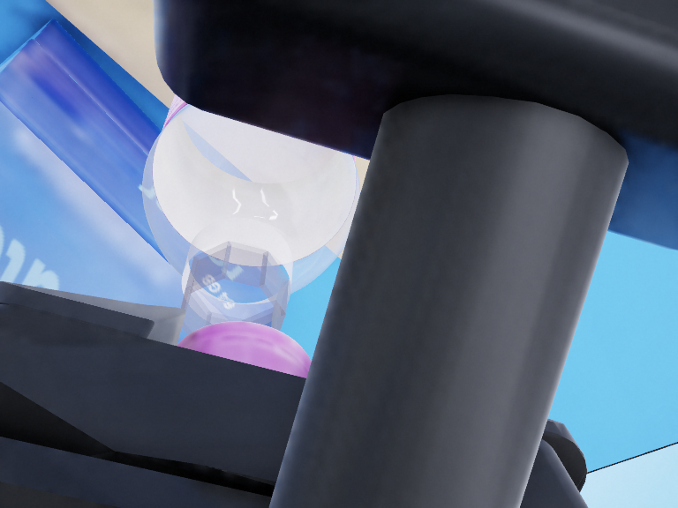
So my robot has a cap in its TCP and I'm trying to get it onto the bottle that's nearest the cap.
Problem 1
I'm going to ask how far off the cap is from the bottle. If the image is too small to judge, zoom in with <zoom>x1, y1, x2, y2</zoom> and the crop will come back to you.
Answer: <zoom>140, 160, 380, 400</zoom>
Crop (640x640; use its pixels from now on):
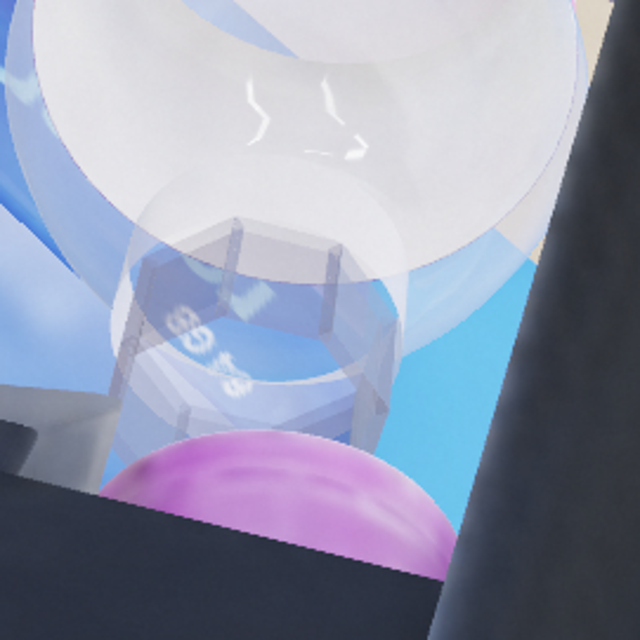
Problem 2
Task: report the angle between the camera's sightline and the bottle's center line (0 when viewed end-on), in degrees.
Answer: 39 degrees
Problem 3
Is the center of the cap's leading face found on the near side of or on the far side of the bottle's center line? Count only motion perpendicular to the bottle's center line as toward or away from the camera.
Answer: Near side
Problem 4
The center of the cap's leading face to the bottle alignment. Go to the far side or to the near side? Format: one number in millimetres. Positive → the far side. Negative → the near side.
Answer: 2.2
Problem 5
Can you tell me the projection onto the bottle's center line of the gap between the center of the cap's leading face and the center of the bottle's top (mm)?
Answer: 20.7 mm
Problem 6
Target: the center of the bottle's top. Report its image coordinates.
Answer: (243, 421)
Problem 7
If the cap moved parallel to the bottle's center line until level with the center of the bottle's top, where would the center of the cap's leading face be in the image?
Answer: (293, 407)
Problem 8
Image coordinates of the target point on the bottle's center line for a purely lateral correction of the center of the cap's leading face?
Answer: (216, 588)
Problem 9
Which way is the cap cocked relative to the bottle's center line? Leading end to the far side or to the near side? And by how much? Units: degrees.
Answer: Near side, 3 degrees
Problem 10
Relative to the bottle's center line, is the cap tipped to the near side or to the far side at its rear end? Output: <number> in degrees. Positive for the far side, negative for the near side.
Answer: 3
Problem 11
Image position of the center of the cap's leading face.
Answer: (270, 574)
